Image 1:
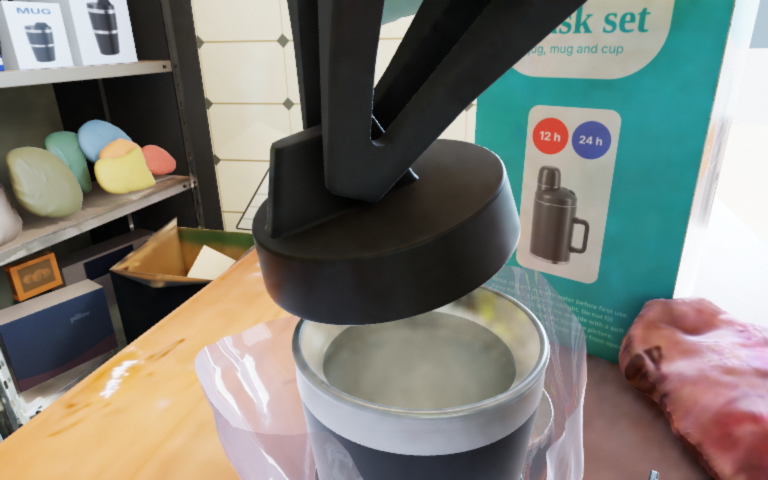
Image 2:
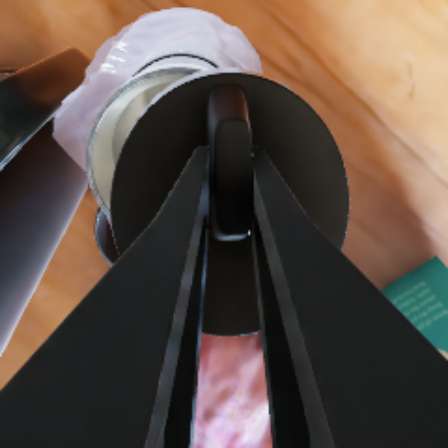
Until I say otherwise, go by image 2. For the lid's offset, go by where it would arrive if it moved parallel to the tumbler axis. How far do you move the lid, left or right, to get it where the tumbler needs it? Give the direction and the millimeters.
17 mm left
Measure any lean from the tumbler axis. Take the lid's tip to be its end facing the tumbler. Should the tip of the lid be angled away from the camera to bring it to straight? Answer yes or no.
no
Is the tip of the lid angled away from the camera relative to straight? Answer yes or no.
yes
